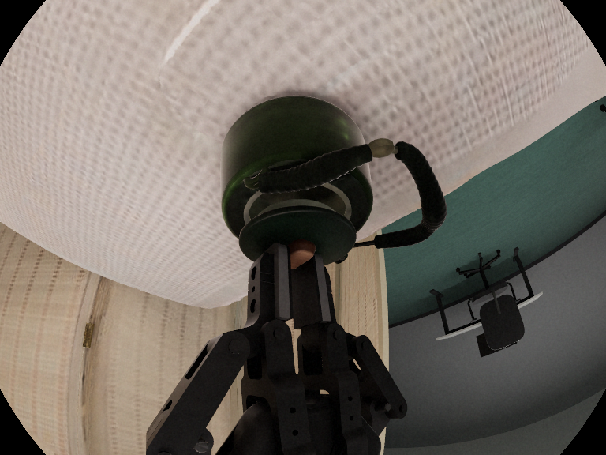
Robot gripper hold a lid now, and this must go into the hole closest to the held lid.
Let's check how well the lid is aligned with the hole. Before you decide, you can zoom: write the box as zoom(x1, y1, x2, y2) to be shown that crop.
zoom(190, 130, 400, 340)
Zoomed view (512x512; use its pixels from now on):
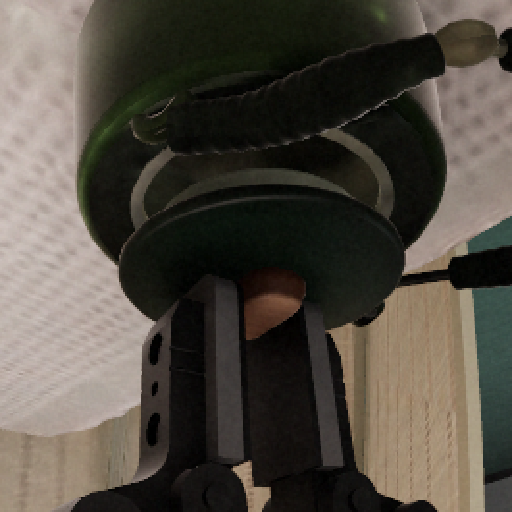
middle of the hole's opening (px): (263, 217)
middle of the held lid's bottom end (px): (260, 234)
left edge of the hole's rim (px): (144, 225)
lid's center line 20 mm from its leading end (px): (265, 313)
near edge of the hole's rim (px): (257, 129)
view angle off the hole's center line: 52.4°
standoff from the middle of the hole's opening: 2.5 mm
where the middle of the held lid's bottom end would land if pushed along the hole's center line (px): (259, 225)
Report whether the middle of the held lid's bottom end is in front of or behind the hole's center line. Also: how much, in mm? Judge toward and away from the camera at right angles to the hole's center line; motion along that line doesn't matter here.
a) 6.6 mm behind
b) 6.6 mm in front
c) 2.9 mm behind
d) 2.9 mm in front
c
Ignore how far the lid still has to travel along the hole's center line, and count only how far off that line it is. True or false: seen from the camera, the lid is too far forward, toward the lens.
False
